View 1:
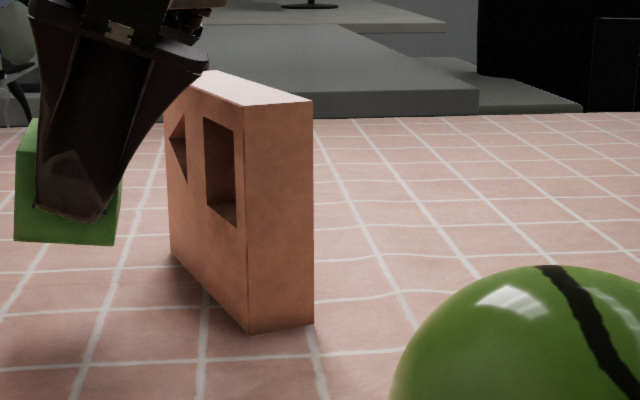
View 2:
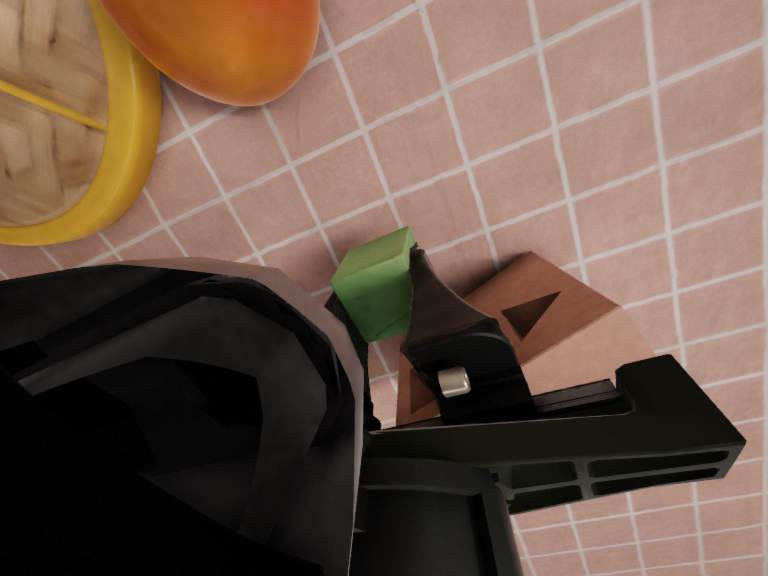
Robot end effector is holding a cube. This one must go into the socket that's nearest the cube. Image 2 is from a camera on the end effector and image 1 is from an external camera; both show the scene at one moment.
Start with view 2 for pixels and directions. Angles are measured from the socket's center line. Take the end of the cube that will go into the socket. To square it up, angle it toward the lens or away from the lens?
Toward the lens

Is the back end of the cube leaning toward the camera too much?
Yes

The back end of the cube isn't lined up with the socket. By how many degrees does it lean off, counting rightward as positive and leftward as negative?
+12°

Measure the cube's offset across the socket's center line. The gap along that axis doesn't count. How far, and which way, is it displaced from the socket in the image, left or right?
8.1 mm right

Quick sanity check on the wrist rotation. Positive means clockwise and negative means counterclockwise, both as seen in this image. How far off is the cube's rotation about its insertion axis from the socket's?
11°

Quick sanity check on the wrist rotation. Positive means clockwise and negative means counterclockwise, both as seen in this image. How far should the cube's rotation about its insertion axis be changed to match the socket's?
-11°

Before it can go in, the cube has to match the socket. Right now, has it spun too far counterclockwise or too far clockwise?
clockwise
